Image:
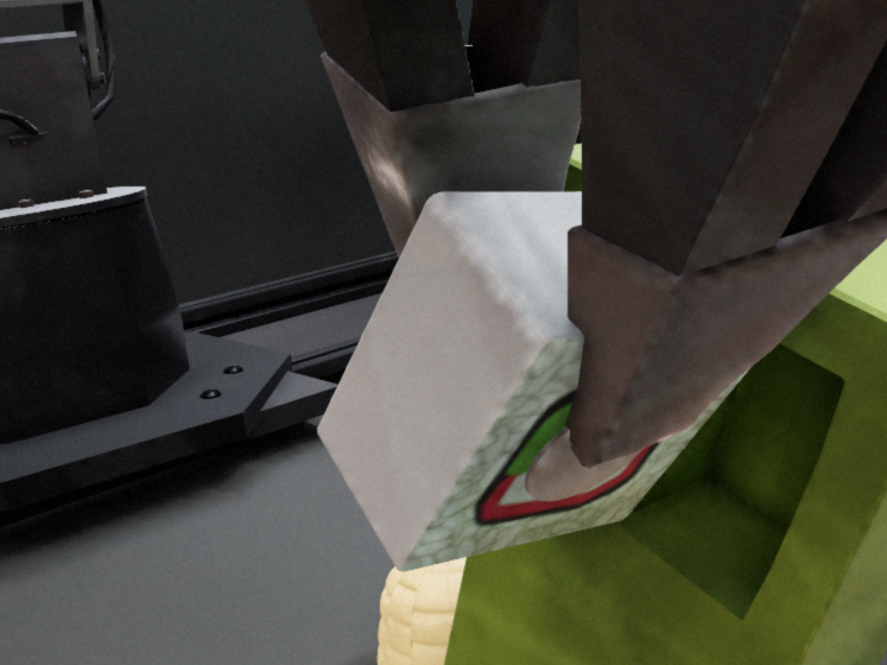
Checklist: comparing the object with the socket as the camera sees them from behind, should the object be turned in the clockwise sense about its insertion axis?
No

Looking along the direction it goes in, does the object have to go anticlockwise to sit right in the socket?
Yes

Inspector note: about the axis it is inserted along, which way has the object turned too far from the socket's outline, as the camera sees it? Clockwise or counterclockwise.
clockwise

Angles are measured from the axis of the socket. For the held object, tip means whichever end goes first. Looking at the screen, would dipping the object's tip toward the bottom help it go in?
No

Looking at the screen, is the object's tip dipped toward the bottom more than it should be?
Yes

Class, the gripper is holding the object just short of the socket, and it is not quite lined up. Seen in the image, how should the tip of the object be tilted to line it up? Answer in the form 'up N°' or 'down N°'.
up 9°

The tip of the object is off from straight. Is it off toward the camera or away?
away

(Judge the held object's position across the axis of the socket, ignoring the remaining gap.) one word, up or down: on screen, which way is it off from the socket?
up

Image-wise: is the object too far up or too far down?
Too far up

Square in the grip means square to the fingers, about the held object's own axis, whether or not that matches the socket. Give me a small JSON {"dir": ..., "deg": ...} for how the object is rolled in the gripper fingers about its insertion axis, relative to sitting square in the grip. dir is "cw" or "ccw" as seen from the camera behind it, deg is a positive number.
{"dir": "cw", "deg": 14}

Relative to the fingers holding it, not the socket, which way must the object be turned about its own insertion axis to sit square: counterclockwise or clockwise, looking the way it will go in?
Counterclockwise

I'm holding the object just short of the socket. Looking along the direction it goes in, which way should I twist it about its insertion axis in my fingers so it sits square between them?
Counterclockwise
